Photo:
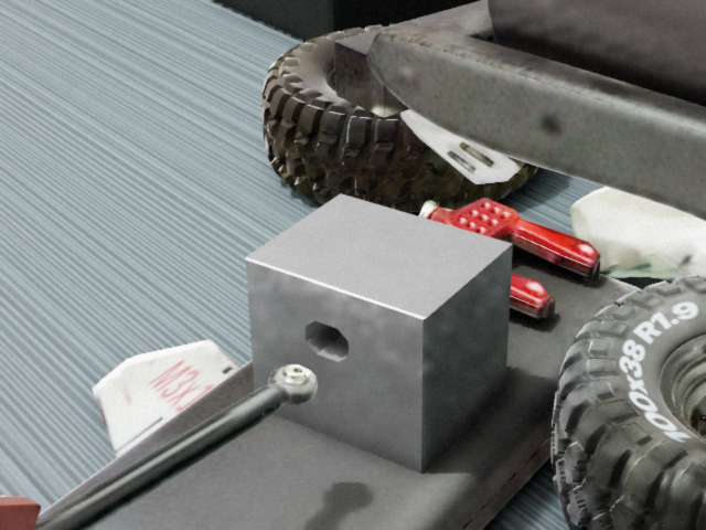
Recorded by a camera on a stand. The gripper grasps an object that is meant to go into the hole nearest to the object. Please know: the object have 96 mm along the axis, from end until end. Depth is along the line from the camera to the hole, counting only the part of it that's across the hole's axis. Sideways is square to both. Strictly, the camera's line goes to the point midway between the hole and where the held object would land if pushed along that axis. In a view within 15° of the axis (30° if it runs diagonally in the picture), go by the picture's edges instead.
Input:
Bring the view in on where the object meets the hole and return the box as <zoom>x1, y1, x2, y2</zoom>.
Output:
<zoom>200, 210, 520, 530</zoom>
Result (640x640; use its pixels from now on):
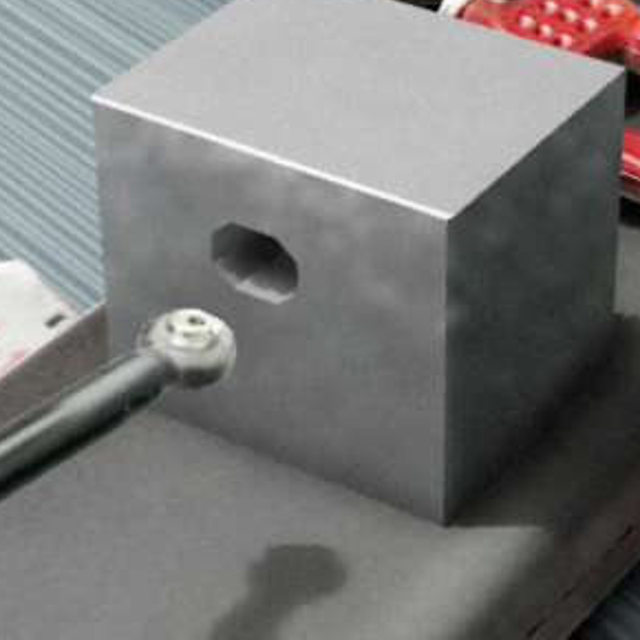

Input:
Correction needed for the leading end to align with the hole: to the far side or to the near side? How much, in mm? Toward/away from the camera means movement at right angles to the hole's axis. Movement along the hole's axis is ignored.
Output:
far side, 6 mm

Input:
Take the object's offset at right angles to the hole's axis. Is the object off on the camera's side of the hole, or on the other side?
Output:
the camera's side

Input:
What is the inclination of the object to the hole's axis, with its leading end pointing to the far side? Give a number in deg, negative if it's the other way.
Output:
6

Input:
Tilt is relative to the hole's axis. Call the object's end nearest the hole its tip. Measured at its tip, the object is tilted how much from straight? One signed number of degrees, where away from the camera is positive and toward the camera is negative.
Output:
+6°

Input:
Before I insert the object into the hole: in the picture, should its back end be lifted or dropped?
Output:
Dropped

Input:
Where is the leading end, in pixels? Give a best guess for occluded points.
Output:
(214, 332)

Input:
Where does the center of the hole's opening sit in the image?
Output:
(254, 263)

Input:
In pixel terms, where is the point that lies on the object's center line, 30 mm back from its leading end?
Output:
(25, 451)

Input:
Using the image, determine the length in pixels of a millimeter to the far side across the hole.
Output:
6.3

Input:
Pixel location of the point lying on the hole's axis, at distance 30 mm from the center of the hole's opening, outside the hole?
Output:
(79, 403)

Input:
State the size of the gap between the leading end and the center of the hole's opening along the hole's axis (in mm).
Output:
16 mm
